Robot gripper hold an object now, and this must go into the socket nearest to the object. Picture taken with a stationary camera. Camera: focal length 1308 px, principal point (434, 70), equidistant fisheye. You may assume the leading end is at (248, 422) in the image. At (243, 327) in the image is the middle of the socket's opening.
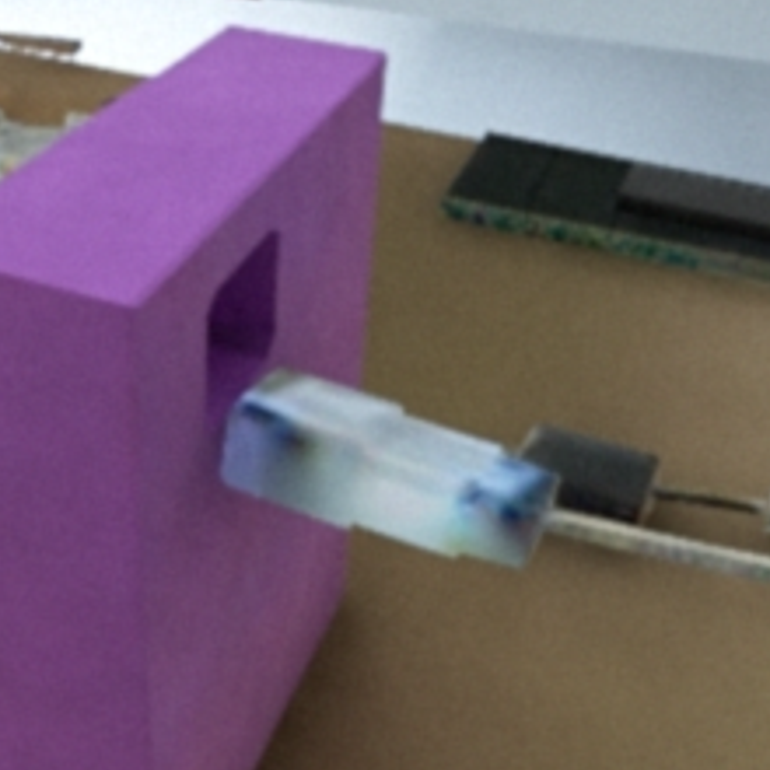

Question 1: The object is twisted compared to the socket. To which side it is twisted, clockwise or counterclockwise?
Clockwise
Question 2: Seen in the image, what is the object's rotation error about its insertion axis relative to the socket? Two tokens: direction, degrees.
clockwise 7
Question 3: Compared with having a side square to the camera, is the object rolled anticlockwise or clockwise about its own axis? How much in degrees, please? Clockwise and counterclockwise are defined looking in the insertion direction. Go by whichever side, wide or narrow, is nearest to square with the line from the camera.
31° anticlockwise
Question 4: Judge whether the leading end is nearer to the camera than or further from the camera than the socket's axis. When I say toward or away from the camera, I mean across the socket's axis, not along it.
Further
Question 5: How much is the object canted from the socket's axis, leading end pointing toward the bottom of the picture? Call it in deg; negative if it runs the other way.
-4
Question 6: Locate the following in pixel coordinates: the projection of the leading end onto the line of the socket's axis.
(256, 331)
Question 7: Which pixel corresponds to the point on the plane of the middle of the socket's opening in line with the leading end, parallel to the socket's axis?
(235, 419)
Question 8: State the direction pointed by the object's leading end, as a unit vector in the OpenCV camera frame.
[-0.94, -0.22, 0.26]
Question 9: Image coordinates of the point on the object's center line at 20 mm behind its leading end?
(447, 485)
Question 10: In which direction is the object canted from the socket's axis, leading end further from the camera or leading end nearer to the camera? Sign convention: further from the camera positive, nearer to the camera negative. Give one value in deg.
2
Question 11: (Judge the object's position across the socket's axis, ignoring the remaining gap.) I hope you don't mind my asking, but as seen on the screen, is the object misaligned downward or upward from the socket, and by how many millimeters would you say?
Downward, 8.6 mm
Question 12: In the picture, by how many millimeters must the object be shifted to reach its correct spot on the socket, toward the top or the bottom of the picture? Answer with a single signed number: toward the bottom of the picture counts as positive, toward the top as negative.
-8.6 mm
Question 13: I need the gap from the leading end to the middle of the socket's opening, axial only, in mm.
1.3
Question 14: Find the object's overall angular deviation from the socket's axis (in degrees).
4
